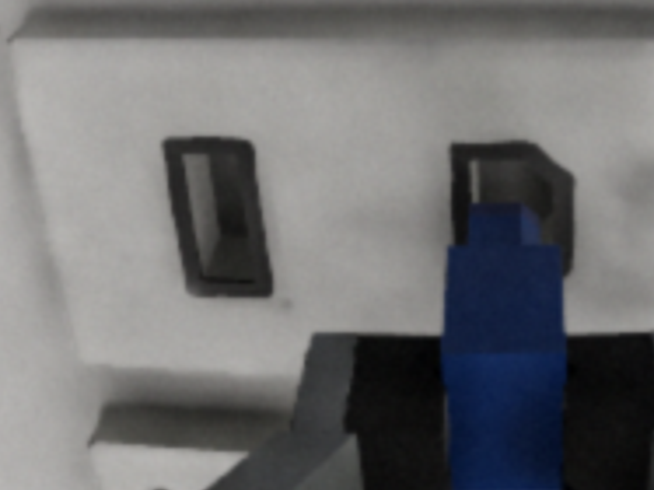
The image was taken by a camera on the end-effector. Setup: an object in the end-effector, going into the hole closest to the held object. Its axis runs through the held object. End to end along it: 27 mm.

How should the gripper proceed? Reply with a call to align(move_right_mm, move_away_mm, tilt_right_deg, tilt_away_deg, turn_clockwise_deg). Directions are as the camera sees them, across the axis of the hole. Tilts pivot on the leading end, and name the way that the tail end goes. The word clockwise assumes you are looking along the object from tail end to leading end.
align(0.5, -0.2, -3, -4, 0)
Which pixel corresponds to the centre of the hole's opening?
[512, 225]
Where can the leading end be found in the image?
[505, 259]
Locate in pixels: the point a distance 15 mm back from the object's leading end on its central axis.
[506, 347]
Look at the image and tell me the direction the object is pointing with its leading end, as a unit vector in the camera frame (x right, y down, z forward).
[0.00, -0.50, 0.87]
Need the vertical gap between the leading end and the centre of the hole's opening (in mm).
7
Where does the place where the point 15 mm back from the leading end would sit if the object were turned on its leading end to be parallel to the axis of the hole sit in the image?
[500, 339]
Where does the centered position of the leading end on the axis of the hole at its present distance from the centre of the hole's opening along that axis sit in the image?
[510, 259]
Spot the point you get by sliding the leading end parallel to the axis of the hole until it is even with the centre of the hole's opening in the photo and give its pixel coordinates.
[508, 226]
